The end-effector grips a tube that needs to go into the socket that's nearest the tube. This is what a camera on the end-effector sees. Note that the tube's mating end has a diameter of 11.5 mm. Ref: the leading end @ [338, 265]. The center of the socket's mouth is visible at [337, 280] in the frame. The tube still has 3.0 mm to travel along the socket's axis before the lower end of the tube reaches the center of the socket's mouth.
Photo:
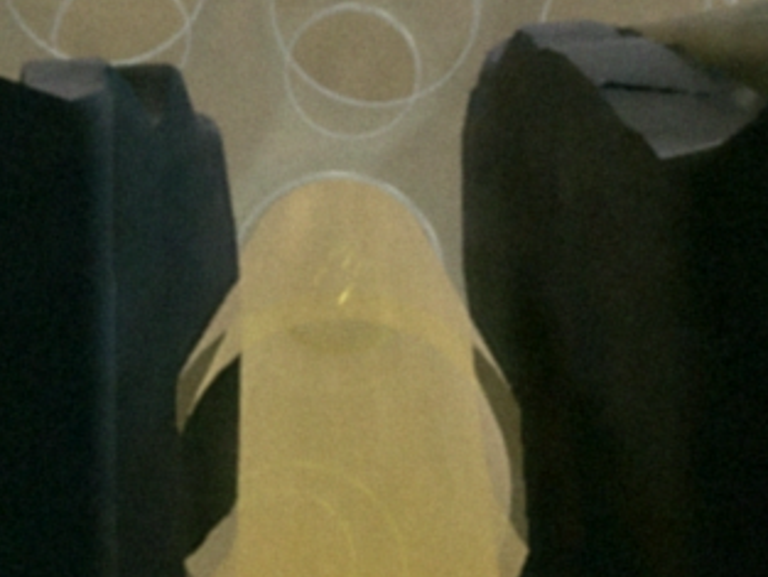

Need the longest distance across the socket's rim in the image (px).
213 px
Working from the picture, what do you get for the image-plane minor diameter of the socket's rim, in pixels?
207 px
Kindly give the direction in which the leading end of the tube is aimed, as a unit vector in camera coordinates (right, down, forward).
[-0.02, 0.07, 1.00]
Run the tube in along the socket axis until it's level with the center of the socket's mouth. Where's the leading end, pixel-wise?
[336, 269]
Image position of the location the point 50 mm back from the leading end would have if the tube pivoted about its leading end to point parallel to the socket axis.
[401, 154]
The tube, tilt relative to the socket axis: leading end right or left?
Right
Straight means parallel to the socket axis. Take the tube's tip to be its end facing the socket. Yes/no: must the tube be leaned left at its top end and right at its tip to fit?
no
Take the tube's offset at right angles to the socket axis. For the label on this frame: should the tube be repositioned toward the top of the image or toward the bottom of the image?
Bottom
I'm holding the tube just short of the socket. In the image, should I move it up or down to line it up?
down
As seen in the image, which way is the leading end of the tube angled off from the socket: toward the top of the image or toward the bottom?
top
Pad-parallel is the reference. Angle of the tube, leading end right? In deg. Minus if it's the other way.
0
